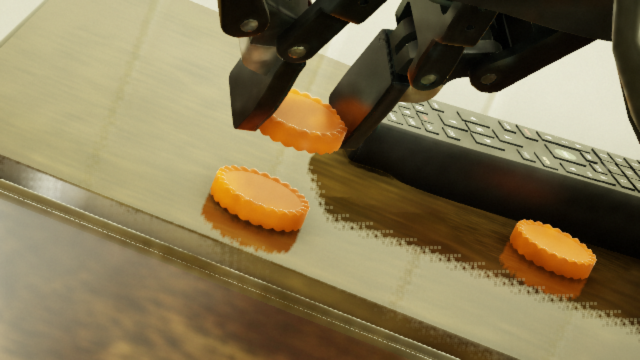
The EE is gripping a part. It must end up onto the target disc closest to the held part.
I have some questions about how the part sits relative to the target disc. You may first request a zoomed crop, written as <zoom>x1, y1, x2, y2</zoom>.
<zoom>170, 80, 370, 280</zoom>
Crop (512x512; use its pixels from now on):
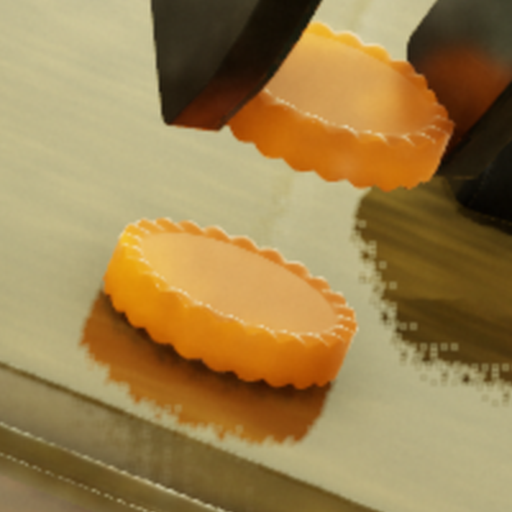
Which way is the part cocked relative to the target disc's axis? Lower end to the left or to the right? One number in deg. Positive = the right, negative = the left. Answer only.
1
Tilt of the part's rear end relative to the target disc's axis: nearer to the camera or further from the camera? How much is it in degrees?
6° nearer
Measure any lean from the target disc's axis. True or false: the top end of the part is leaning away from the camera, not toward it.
False
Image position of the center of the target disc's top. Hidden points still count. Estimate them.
x=240, y=278
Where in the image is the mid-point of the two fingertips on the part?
x=310, y=91
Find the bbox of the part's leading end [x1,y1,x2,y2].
[192, 59, 435, 192]
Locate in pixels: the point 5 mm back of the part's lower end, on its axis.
x=328, y=89
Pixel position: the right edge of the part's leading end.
x=435, y=172
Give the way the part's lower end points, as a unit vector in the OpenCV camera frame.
[-0.35, 0.84, 0.41]
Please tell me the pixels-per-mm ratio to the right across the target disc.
8.0
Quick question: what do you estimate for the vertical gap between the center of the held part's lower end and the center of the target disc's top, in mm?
22.7
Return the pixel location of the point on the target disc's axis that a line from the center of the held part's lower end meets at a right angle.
x=308, y=117
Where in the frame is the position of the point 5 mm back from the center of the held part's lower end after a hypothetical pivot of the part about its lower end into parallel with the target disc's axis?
x=330, y=88
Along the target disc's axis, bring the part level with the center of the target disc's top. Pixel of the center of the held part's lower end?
x=247, y=284
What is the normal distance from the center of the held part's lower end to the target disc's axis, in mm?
1.8
